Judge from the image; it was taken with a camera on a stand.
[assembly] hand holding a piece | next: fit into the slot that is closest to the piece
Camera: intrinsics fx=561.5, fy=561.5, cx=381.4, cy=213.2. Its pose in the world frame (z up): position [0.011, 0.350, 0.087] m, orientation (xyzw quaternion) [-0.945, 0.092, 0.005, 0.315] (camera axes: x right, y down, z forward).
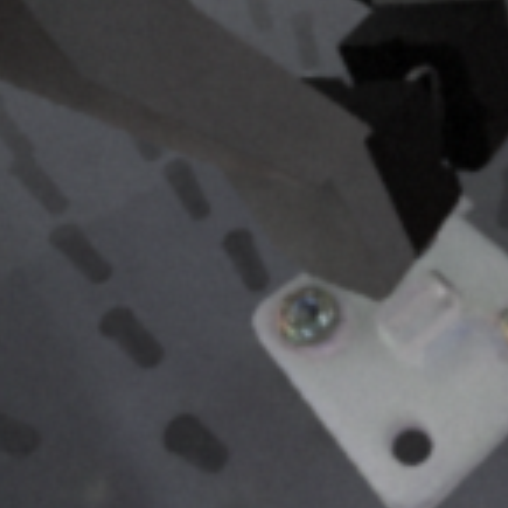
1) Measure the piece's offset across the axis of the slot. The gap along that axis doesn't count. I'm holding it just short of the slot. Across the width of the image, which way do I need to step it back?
To the left.
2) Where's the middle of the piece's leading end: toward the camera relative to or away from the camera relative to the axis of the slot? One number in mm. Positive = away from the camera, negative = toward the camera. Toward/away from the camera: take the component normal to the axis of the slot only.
6.6
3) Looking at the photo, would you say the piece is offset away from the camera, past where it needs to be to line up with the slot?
Yes
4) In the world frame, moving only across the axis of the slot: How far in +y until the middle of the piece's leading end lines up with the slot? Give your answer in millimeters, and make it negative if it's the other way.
-6.3
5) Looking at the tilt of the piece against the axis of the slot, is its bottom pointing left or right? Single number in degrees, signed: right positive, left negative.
0
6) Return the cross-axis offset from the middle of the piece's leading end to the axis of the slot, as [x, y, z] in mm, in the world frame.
[-2.1, -6.3, 0.0]
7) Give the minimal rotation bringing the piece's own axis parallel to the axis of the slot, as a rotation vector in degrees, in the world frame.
[0, 0, 0]
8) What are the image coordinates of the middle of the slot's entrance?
(418, 305)
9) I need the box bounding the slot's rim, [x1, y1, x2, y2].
[388, 281, 447, 331]
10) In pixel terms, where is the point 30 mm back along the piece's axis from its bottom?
(420, 102)
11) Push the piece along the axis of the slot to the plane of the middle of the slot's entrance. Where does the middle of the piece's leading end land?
(423, 266)
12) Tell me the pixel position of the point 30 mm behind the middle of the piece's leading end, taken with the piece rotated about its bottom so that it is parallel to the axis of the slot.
(420, 103)
